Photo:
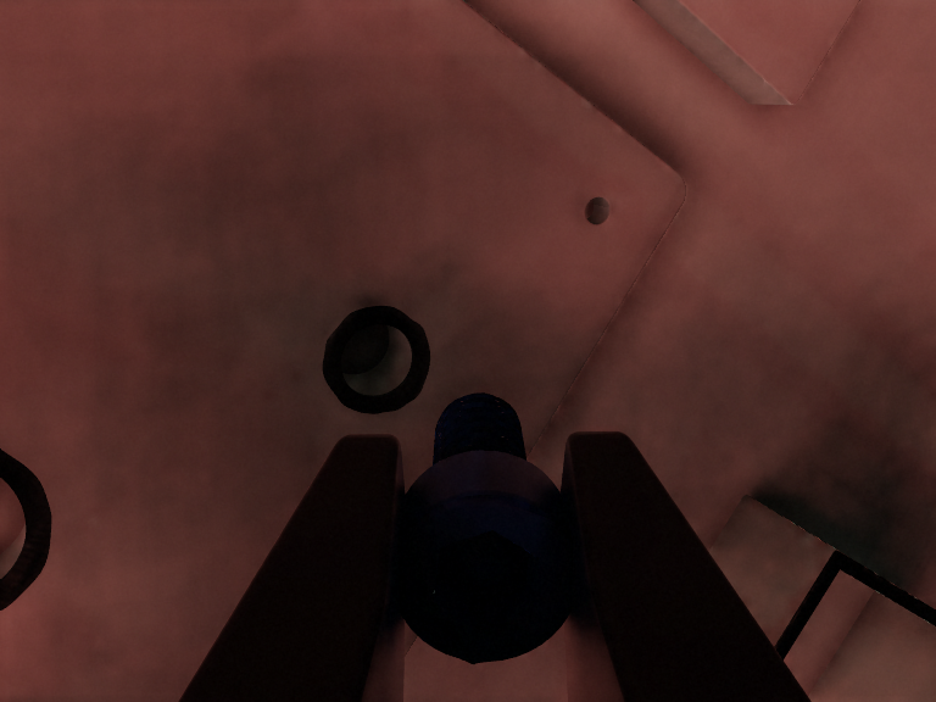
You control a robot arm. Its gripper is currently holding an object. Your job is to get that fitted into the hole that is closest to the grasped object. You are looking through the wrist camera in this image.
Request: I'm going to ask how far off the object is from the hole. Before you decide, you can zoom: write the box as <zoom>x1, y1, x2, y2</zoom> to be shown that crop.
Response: <zoom>320, 210, 810, 700</zoom>
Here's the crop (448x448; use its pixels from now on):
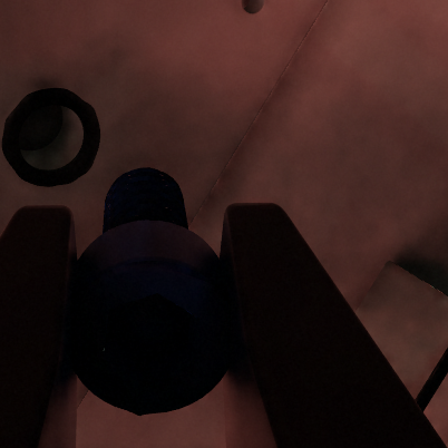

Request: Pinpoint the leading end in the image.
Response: (144, 203)

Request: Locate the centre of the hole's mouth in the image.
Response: (52, 138)

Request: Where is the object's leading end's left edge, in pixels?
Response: (104, 203)

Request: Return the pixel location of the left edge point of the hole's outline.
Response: (18, 142)

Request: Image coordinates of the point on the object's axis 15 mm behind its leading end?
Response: (147, 264)

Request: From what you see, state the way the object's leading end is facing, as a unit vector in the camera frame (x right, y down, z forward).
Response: [-0.01, -0.27, 0.96]

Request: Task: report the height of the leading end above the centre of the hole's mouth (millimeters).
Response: 25.4

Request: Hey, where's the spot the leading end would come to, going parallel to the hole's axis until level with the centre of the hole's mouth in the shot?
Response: (70, 139)

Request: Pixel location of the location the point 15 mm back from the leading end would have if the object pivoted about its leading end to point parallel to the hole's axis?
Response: (208, 258)

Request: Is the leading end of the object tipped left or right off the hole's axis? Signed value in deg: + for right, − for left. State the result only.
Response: +21

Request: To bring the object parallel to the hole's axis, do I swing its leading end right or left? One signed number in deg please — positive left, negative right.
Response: +21

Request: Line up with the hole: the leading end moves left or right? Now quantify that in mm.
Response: 2.5 mm left

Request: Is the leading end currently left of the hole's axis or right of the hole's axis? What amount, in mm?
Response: 2.5 mm right

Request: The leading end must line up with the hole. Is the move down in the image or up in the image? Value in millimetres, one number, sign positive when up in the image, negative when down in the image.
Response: +0.4

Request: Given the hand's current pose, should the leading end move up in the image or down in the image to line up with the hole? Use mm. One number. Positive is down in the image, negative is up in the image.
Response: -0.4
